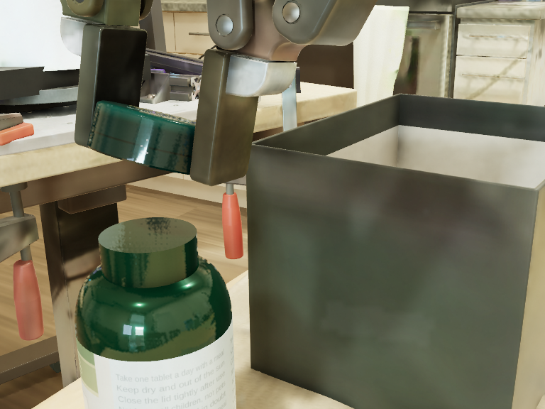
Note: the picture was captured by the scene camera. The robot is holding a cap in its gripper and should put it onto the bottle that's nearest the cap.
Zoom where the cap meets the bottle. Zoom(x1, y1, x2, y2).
zoom(60, 80, 290, 310)
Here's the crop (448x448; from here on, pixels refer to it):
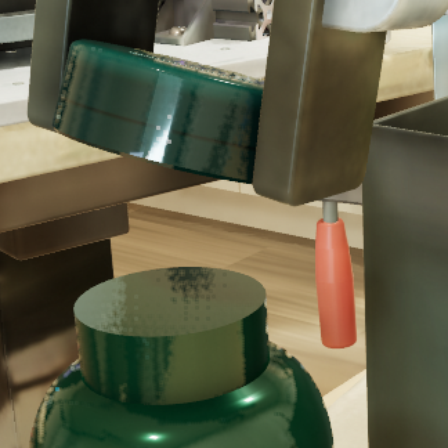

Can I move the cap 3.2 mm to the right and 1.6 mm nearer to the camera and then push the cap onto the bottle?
No. That move goes the wrong way. Tilt the cap's top 17° to the left and 9° nearer to the camera, pivoting on its bottom. Move the cap 3.2 mm to the left and 1.6 mm nearer to the camera. Then push it straight on.
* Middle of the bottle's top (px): (171, 299)
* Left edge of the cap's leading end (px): (51, 127)
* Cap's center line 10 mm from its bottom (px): (194, 94)
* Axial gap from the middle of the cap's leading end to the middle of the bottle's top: 23.0 mm
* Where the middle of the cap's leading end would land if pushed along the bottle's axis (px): (190, 293)
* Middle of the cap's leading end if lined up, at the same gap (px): (159, 160)
